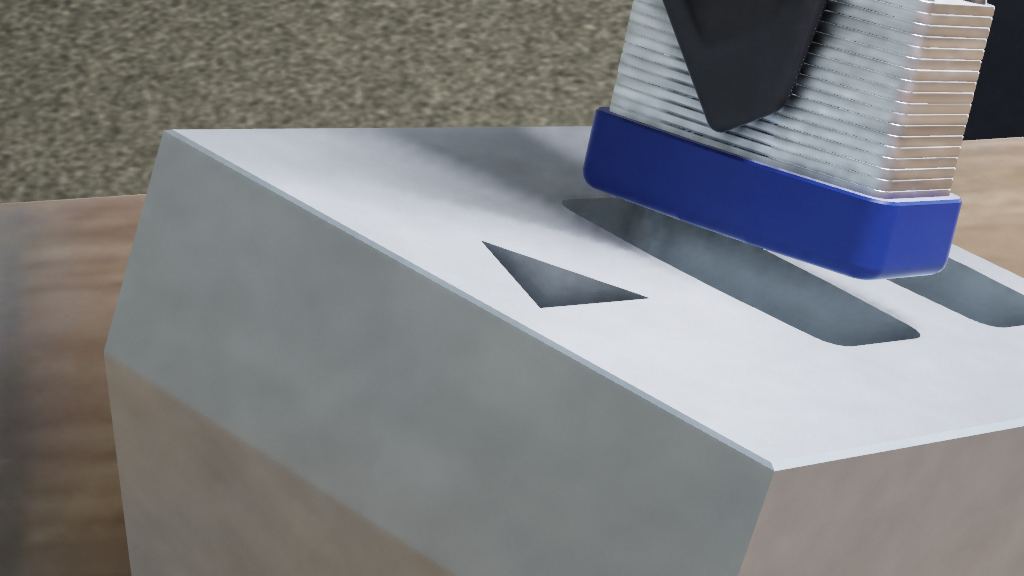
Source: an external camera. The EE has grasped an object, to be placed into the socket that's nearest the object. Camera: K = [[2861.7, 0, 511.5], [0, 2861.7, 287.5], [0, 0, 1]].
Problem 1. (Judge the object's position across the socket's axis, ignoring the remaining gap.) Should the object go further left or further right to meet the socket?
left
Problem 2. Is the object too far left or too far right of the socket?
right
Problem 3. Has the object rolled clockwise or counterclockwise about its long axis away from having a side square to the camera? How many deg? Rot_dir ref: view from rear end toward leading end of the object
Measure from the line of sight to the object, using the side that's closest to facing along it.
clockwise, 31°
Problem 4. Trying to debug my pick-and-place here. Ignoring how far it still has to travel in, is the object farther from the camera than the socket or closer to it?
Farther
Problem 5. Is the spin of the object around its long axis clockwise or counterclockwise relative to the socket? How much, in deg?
counterclockwise, 1°
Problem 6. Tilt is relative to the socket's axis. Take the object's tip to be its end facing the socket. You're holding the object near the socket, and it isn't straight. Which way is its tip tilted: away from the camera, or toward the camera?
toward
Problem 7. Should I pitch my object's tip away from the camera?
Yes.
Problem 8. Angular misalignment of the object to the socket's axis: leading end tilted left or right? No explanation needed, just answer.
right
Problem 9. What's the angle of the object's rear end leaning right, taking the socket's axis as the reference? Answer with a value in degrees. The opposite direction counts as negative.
-6
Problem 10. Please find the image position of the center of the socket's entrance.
(738, 267)
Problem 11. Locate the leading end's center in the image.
(758, 230)
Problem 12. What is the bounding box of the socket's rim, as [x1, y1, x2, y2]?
[545, 195, 935, 348]
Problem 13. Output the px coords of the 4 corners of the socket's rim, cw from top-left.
(545, 200), (657, 195), (935, 336), (831, 348)
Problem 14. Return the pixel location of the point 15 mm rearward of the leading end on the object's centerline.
(782, 129)
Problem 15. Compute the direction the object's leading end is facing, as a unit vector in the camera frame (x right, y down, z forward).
[-0.20, 0.96, 0.21]
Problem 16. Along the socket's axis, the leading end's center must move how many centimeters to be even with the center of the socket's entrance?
0.6 cm
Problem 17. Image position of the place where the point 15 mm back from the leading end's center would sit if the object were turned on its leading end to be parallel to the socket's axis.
(791, 133)
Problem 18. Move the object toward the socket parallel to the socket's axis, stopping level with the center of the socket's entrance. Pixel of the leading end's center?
(746, 267)
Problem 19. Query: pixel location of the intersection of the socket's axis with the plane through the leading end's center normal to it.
(751, 230)
